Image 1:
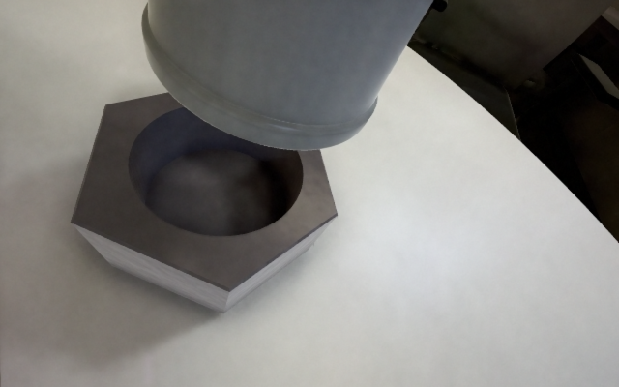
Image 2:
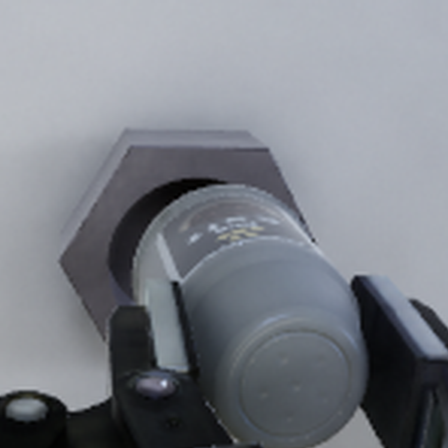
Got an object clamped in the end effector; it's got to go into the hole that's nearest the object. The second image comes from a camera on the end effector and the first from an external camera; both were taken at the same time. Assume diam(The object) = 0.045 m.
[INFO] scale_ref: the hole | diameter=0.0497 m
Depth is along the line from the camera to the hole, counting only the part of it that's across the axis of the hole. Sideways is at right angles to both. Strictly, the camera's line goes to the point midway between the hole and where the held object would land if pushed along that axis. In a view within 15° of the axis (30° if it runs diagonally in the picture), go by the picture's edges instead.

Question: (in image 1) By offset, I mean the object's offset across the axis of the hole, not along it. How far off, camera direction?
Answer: 1 mm too close to the camera.
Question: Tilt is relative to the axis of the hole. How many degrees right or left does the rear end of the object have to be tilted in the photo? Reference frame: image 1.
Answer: 3° left.
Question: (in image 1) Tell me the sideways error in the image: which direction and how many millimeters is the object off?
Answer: Right, 8 mm
